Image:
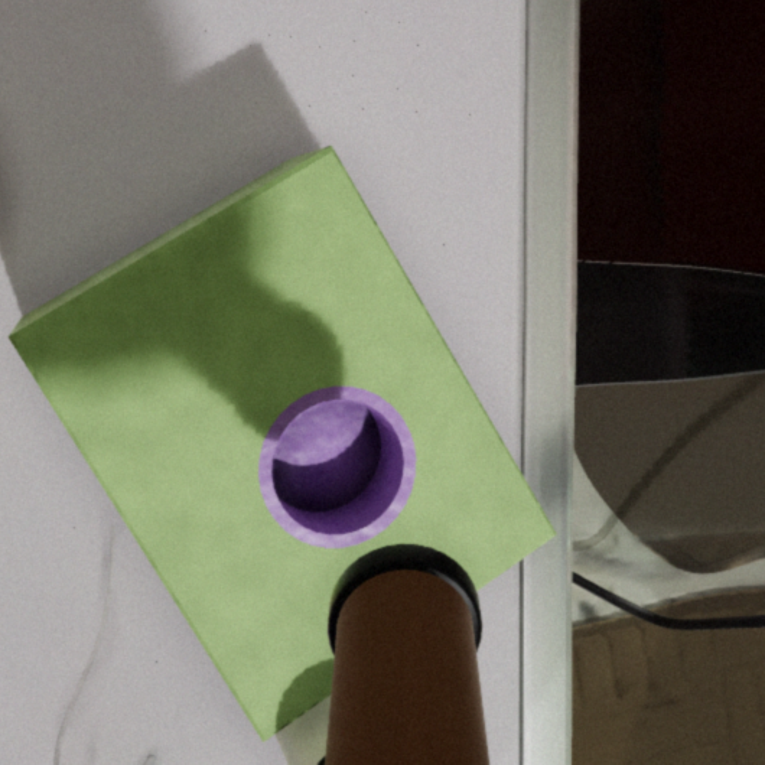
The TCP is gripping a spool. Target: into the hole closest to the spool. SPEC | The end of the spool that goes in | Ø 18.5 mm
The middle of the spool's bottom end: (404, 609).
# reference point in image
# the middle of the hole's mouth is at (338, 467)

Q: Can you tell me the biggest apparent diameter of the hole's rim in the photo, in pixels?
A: 137 px

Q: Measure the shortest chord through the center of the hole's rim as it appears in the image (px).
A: 129 px

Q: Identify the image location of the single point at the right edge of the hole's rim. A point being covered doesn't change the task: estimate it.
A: (404, 463)

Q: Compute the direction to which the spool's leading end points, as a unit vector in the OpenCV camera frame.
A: [0.00, -0.23, 0.97]

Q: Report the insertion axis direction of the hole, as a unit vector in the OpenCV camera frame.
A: [-0.24, 0.01, 0.97]

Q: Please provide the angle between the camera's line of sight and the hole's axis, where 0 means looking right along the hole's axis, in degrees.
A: 17°

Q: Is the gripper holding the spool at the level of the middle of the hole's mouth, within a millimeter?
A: No

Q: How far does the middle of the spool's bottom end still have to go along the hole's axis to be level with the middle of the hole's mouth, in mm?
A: 42 mm

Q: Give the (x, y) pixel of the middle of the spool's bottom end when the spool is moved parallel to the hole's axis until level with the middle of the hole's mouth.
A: (335, 525)

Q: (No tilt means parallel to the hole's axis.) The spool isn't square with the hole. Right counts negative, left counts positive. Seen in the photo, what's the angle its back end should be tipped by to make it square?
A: -13°

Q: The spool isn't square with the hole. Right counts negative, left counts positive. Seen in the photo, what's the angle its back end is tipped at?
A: 13°

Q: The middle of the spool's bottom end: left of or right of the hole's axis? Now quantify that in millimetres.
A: Left, 1 mm

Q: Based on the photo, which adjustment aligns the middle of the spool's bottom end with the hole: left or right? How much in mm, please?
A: Right, 1 mm

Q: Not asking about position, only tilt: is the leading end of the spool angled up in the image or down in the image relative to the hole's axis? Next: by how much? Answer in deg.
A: Up, 14°

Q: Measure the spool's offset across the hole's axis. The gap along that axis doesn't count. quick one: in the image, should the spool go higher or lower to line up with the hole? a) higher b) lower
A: a

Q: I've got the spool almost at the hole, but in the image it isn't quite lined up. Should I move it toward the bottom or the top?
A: top
